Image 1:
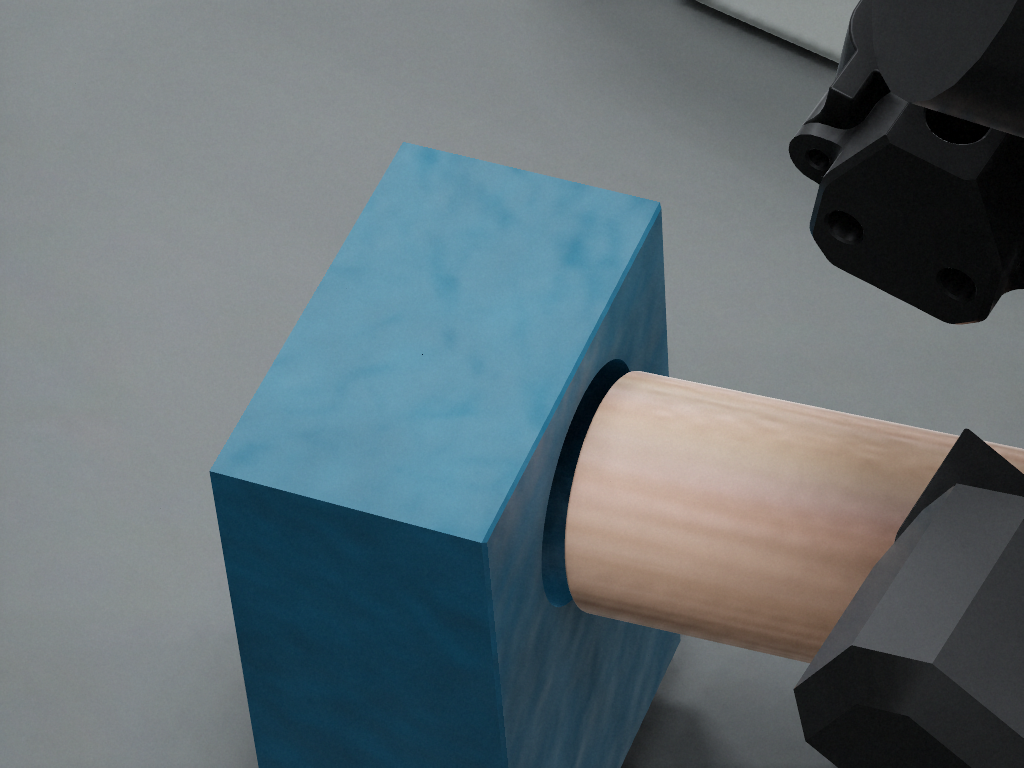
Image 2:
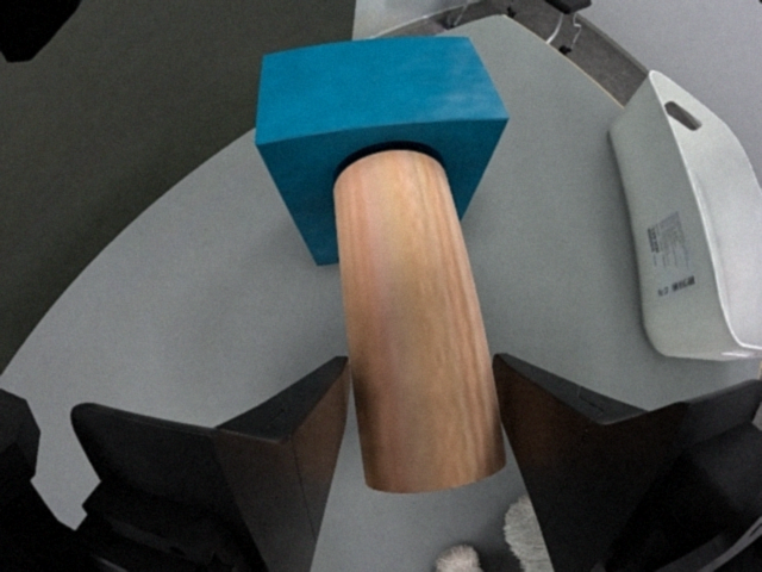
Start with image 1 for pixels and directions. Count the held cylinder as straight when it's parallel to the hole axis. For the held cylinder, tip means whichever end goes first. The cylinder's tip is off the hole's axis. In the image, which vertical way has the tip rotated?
Down
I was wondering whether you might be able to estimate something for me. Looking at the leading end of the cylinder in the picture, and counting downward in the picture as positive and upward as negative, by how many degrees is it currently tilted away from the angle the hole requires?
+2.2°
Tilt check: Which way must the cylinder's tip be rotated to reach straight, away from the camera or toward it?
The tip must be rotated 4.0° toward the camera.
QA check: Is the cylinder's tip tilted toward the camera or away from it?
The tip is tilted 4.0° away from the camera.
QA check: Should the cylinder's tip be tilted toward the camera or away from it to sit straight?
The tip should be tilted 4.0° toward the camera.
